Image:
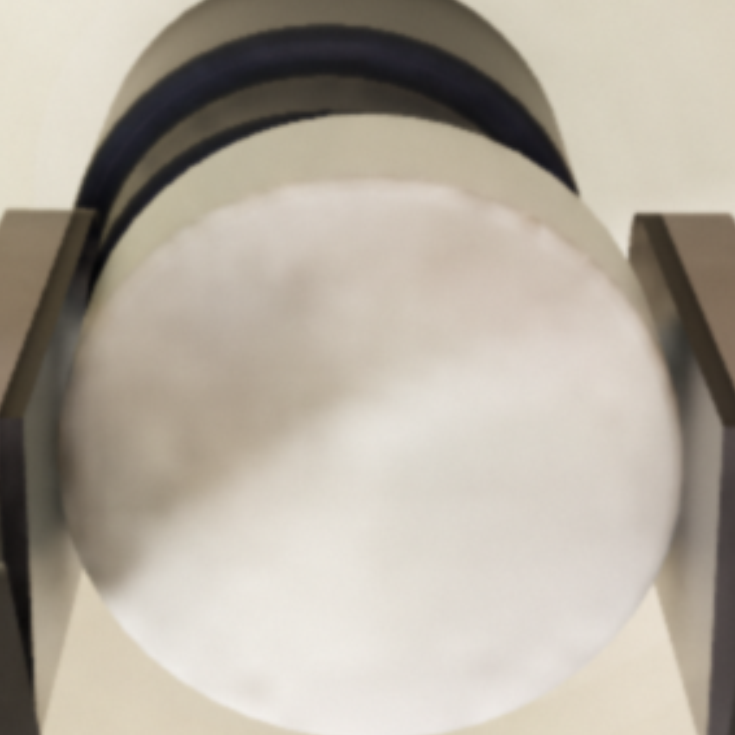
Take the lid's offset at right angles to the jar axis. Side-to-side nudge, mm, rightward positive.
-3 mm

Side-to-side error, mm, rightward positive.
3 mm

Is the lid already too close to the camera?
No
